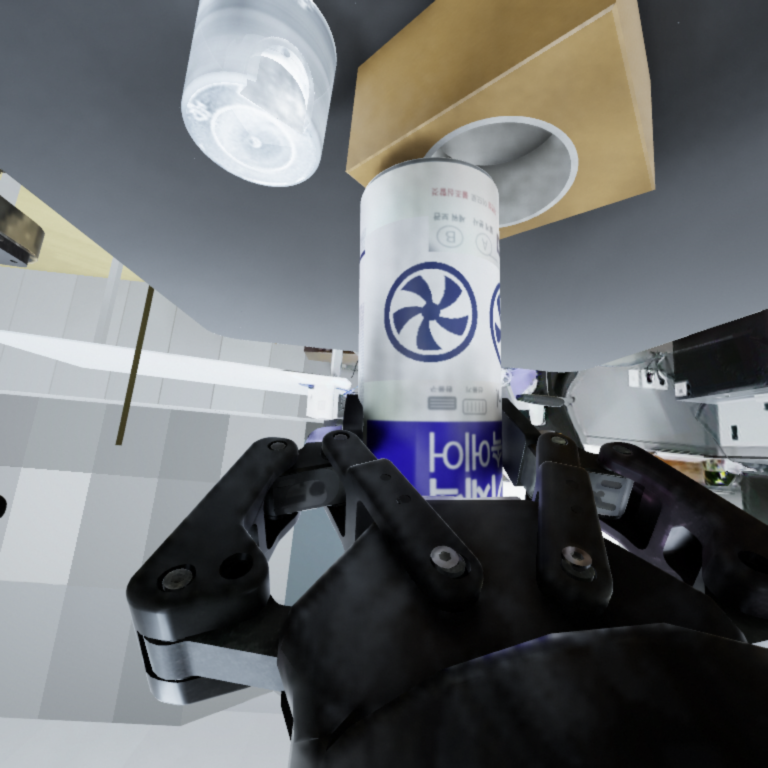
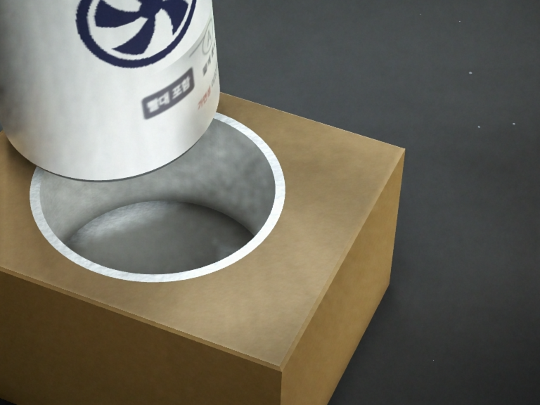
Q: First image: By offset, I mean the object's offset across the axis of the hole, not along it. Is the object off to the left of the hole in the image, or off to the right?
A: It's off to the left.
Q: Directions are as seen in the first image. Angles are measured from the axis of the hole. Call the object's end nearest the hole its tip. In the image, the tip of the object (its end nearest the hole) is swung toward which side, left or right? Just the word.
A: left
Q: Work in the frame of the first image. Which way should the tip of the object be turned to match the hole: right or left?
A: Right
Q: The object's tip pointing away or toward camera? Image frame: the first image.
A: toward
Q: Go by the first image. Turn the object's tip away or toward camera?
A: away
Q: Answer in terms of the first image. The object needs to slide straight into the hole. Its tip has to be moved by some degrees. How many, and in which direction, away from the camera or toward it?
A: 6.5 degrees, away from the camera.
